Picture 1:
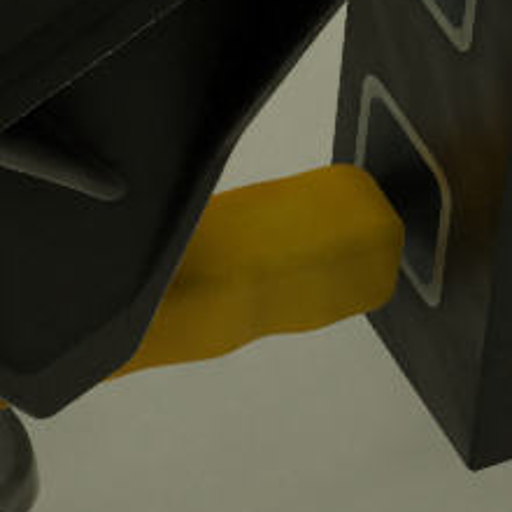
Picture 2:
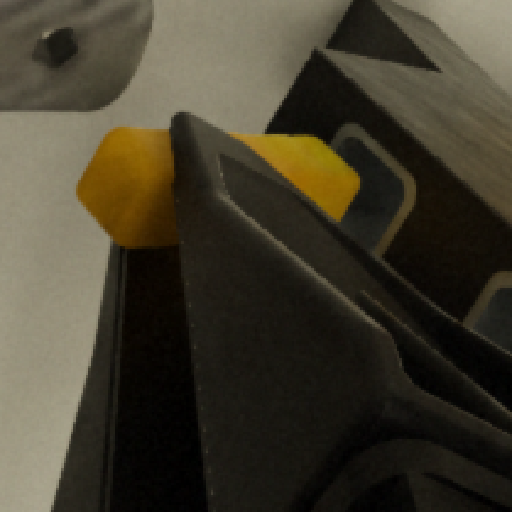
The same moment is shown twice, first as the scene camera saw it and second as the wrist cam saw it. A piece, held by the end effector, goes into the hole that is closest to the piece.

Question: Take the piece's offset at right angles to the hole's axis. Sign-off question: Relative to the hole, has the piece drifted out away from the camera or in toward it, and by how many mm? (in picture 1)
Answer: Out away from the camera, 2.6 mm
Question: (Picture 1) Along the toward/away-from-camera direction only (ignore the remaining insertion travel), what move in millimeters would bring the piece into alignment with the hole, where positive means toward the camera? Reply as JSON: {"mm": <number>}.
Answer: {"mm": 2.6}
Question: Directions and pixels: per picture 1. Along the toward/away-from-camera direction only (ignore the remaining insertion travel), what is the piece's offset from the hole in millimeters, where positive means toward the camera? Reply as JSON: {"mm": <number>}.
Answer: {"mm": -2.6}
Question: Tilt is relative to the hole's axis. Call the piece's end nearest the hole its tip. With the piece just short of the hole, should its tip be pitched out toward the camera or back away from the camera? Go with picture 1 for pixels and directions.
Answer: Out toward the camera
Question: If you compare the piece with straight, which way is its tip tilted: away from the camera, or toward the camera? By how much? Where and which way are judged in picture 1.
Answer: Away from the camera, 3 degrees
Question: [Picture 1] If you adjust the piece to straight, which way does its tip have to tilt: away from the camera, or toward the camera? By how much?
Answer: Toward the camera, 3 degrees
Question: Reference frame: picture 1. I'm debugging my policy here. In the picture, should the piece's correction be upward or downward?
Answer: Upward
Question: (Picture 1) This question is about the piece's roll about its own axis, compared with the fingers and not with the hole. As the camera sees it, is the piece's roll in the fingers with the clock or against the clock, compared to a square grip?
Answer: against the clock
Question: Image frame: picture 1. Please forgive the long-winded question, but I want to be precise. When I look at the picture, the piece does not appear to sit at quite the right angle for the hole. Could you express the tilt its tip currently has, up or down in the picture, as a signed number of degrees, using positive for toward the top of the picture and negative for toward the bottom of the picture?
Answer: -3°
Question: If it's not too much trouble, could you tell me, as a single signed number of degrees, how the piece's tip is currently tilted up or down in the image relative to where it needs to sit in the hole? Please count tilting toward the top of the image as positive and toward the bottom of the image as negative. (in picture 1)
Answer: -3°
